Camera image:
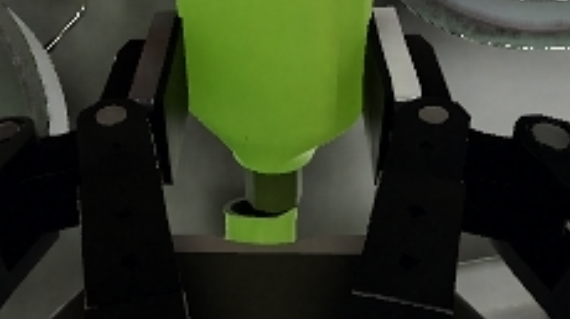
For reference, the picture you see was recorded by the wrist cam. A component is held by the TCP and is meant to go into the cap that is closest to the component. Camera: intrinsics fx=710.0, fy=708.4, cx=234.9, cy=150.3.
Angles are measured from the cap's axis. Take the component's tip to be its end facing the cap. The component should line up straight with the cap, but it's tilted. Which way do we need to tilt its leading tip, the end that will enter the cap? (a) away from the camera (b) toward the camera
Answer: b

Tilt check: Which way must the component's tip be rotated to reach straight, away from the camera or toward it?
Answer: The tip must be rotated 21° toward the camera.

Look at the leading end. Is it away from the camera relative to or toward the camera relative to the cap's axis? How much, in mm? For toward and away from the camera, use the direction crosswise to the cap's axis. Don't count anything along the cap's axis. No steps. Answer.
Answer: Toward, 3 mm

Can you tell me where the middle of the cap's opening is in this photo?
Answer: (260, 207)

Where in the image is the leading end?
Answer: (273, 195)

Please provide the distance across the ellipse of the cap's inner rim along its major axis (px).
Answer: 61 px

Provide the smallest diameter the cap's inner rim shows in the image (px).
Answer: 19 px

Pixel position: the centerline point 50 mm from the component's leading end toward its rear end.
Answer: (272, 16)

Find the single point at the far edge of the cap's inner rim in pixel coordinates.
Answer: (260, 197)

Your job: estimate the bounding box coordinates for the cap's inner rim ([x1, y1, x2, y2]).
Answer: [230, 197, 290, 217]

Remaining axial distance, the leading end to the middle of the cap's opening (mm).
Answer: 4 mm

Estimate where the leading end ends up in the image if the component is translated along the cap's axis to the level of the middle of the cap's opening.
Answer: (274, 211)

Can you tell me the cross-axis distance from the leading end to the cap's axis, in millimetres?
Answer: 5 mm
